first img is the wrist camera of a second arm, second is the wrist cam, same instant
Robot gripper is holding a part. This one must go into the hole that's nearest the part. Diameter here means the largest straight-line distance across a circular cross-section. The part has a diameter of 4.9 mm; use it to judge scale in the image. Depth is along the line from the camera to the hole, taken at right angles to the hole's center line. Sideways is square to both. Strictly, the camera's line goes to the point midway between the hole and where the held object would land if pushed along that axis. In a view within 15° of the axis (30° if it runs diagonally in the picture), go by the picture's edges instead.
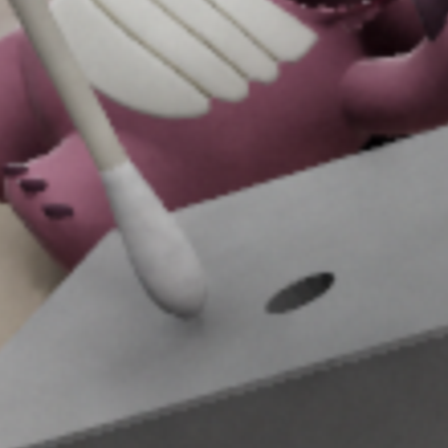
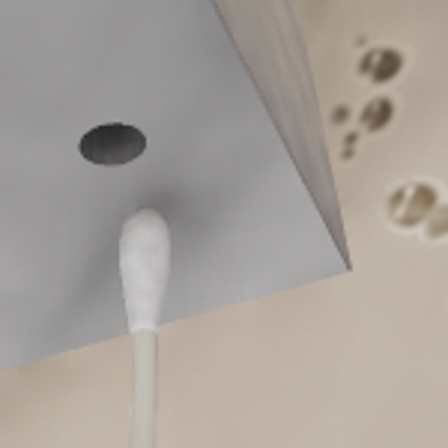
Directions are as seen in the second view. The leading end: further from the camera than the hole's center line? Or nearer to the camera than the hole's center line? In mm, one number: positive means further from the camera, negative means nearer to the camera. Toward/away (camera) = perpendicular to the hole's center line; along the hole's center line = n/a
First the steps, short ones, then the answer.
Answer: The second view: leading end at [145, 207], hole at [112, 145]
The first view: leading end at [194, 317], hole at [300, 293]
Let g be the gap along the axis, d the offset away from the second view's camera, and s the offset to the right in the second view
s ≈ 2.5 mm
In the second view it looks 6.3 mm out along the axis: 0.79 g + 0.61 d - 0.01 s = 6.3
In the first view it looks -8.6 mm across the axis (right is positive): -0.68 d - 0.74 s = -8.6
Solving: g = 0.3 mm, d = 9.9 mm
So: 9.9

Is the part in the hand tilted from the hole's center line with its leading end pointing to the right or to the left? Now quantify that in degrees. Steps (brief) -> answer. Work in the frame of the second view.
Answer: Leading end at [145, 207]
20 mm back along its center line: [143, 394]
If it were straight, that would be at [166, 388]
The difference has a component of 23.3 px to the left
At about 10.97 px/mm, that's 23.3 / 10.97 = 2.1 mm
Its rear end leans asin(2.1 / 20) = 6° that way, so its leading end points to the right
So: right, 6 degrees
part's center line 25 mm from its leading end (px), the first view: [46, 37]
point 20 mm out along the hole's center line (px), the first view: [178, 74]
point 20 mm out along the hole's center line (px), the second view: [132, 336]
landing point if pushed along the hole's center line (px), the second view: [145, 205]
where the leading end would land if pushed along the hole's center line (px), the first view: [195, 319]

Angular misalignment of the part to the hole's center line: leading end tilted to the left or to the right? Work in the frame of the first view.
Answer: left

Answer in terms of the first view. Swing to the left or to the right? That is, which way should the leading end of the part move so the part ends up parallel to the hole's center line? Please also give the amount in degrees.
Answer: right, 3 degrees

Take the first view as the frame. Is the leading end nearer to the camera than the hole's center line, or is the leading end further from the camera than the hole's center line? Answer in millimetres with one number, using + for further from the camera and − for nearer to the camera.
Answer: 6.0

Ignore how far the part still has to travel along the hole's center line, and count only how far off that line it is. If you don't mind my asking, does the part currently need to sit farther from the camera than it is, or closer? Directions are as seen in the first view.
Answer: closer
